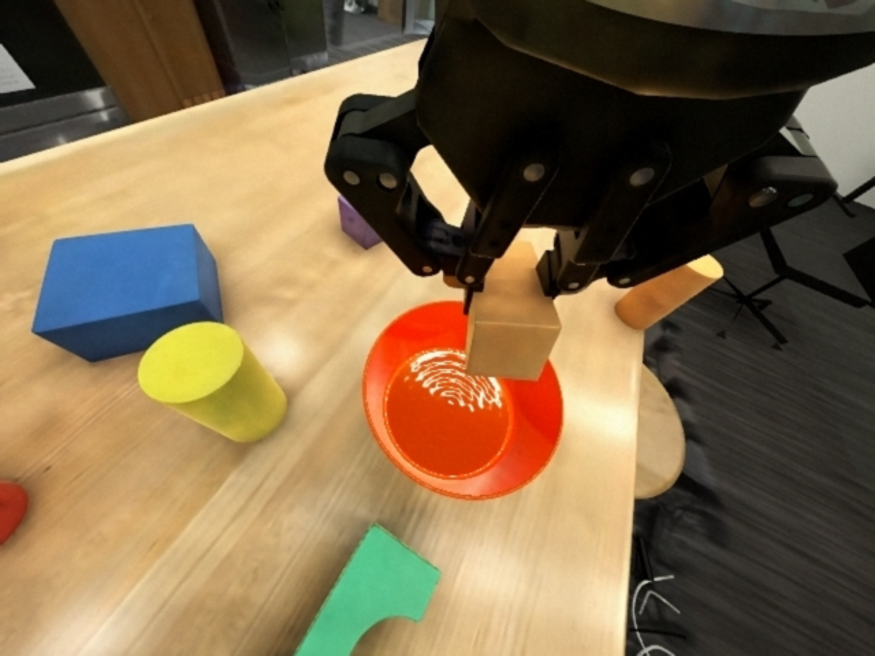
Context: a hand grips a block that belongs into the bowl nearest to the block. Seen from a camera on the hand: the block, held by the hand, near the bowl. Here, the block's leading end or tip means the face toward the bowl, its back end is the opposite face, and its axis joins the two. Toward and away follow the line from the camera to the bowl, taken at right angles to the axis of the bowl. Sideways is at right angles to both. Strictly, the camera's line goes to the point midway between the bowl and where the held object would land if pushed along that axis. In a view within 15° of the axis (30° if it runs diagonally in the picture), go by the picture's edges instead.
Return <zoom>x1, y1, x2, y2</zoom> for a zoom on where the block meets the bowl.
<zoom>180, 186, 650, 656</zoom>
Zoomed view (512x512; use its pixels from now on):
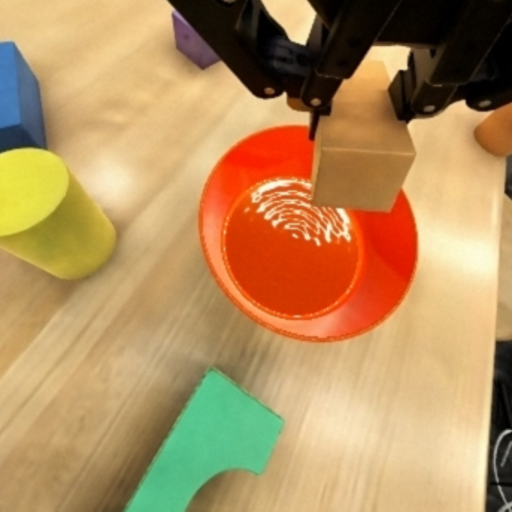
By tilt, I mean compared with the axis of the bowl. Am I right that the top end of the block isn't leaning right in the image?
Yes
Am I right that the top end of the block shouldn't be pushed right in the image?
No
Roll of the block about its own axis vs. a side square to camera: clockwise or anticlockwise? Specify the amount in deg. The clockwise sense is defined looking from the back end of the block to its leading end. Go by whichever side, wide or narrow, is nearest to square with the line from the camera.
Anticlockwise, 14 degrees
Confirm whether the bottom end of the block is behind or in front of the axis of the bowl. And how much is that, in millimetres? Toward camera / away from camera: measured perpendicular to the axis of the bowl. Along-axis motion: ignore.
Behind, 34.0 mm
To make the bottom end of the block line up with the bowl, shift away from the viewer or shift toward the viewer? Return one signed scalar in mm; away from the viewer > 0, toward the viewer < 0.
-34.0
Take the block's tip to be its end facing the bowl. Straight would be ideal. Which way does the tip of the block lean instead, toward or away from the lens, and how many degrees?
Toward the lens, 6°
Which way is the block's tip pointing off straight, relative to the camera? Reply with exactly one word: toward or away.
toward
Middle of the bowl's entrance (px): (313, 212)
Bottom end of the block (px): (343, 155)
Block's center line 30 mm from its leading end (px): (354, 112)
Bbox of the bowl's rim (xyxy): [202, 127, 415, 337]
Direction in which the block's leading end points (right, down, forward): [-0.03, 0.71, 0.70]
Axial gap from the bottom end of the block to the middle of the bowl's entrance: 13.5 mm
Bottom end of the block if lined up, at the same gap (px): (320, 202)
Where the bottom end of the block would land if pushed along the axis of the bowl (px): (336, 167)
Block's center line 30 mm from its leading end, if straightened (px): (365, 121)
